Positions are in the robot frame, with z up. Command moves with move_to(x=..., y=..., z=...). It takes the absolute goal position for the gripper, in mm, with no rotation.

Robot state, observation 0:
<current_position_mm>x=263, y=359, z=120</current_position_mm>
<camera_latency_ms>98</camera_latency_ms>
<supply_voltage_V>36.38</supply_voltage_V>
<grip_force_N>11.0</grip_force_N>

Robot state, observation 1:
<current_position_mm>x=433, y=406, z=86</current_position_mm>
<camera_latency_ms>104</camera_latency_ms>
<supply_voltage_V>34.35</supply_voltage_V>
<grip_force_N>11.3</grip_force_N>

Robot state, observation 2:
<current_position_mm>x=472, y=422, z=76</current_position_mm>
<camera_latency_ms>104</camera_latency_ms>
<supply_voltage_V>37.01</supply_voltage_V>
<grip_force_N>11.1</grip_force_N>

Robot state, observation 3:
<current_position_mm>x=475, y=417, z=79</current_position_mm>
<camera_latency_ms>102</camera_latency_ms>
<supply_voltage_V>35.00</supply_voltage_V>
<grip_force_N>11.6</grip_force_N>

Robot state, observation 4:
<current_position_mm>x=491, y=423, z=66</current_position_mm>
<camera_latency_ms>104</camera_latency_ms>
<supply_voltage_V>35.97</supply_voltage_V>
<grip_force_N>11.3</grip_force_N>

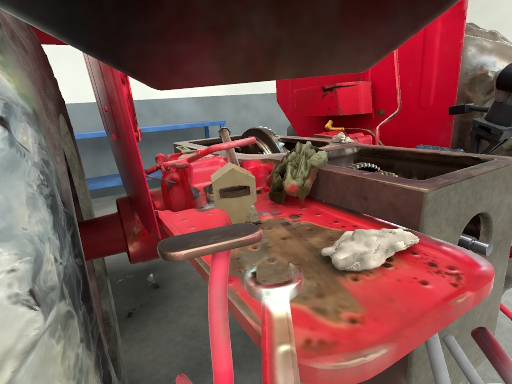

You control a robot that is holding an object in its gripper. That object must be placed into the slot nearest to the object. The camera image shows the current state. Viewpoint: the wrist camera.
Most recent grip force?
11.3 N

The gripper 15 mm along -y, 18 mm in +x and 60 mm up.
move_to(x=509, y=408, z=126)
